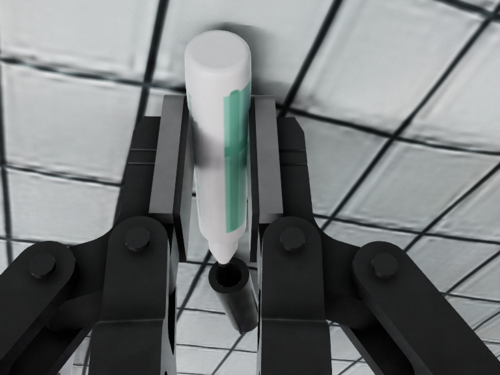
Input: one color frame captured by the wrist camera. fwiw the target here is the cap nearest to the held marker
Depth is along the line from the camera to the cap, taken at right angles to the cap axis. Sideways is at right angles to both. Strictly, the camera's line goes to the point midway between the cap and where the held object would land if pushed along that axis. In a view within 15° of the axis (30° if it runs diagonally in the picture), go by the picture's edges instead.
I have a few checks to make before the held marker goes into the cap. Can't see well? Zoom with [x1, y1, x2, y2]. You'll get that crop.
[180, 220, 280, 320]
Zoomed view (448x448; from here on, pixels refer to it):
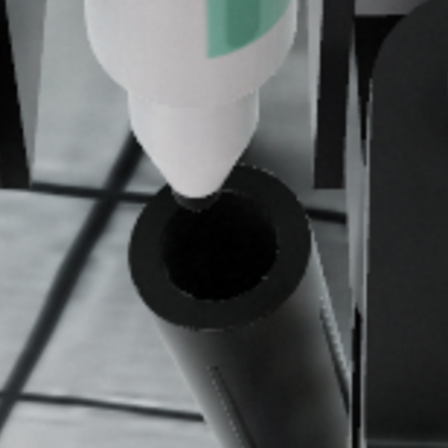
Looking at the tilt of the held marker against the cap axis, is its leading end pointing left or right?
left
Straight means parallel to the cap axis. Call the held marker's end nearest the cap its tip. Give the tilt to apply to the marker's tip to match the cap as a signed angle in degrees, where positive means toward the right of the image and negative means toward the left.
+9°
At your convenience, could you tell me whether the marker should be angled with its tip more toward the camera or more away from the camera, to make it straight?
Toward
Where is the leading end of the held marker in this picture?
(196, 189)
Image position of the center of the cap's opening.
(218, 244)
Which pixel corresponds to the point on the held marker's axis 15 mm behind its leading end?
(194, 99)
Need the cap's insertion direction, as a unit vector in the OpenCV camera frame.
[0.15, 0.57, 0.81]
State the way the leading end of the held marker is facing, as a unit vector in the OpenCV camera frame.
[-0.02, 0.56, 0.82]
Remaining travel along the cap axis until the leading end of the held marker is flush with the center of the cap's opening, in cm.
0.99 cm
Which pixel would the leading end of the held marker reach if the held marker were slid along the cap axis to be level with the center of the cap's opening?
(217, 243)
